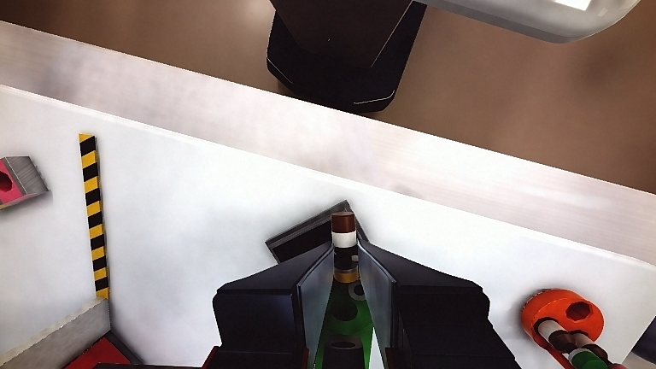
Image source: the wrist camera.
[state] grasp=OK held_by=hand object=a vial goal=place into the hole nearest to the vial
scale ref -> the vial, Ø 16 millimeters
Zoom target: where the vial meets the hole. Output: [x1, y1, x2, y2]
[260, 200, 410, 350]
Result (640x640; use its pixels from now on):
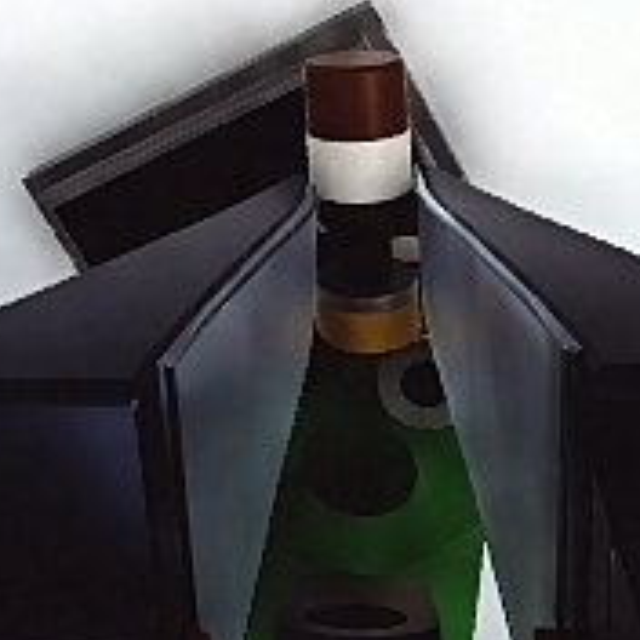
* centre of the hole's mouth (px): (357, 464)
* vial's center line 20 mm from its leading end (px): (361, 201)
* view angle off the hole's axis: 47 deg
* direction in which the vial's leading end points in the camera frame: [0.06, 1.00, 0.02]
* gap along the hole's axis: 21 mm
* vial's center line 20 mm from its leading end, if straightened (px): (378, 211)
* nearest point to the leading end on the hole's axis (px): (367, 345)
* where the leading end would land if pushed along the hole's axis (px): (359, 444)
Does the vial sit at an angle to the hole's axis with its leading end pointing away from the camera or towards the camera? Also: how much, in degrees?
towards, 9 deg
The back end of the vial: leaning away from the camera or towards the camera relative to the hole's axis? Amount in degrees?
away, 9 deg
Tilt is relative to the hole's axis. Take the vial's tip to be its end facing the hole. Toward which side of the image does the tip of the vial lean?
Right
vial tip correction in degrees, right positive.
-8
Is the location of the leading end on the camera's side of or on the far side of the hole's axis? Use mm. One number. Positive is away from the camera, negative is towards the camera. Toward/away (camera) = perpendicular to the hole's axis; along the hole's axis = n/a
4
